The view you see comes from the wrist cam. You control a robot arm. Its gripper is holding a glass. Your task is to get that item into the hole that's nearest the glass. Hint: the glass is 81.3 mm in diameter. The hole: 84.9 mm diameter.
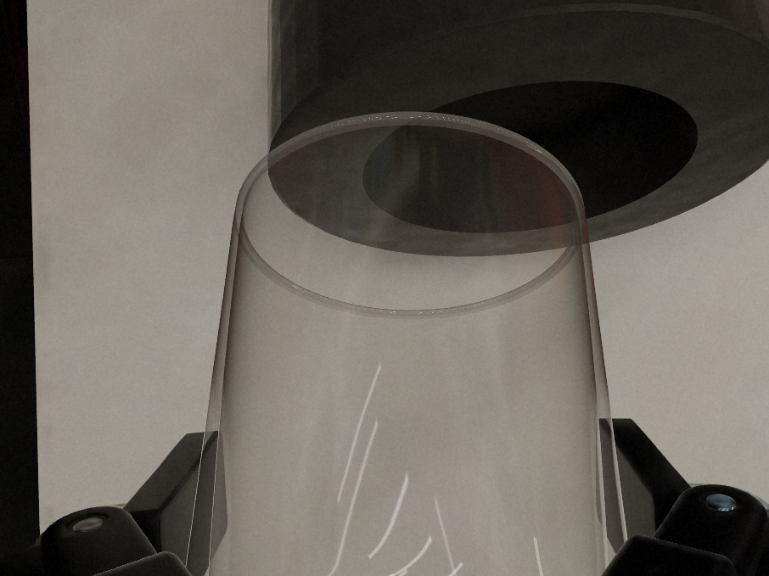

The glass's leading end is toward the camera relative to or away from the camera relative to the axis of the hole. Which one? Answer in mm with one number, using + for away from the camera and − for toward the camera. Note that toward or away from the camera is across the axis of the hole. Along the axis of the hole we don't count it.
-12.9
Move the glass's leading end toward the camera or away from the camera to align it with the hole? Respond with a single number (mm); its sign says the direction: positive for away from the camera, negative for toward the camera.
+12.9
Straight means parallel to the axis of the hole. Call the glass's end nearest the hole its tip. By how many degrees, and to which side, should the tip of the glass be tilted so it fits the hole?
2° to the left
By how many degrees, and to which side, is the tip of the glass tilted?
2° to the right
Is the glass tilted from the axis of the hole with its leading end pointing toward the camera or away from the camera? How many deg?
away, 14°
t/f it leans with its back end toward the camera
true
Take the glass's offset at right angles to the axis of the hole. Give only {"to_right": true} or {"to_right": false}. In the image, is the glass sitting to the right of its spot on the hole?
{"to_right": false}
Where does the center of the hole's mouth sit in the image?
(526, 172)
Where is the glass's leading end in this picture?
(410, 230)
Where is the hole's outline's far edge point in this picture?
(522, 231)
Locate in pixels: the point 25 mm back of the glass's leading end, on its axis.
(410, 324)
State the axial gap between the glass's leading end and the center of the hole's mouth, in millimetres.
17.7 mm
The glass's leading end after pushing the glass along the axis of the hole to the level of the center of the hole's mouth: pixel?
(405, 163)
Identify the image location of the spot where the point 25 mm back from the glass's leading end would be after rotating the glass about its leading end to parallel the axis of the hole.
(417, 333)
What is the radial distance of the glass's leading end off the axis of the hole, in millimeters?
32.6 mm
